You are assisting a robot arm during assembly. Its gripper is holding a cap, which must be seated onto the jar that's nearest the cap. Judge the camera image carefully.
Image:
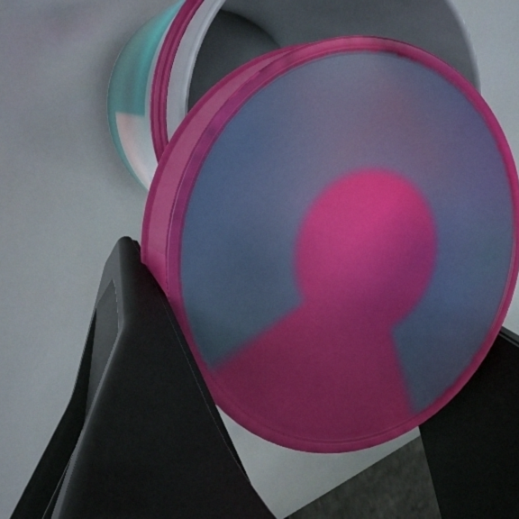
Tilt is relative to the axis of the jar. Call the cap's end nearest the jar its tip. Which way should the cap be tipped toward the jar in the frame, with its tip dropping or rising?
rising
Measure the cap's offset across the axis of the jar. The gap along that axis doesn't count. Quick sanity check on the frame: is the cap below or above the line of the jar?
Below
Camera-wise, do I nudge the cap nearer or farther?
farther
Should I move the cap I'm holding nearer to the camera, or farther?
I should move it farther.
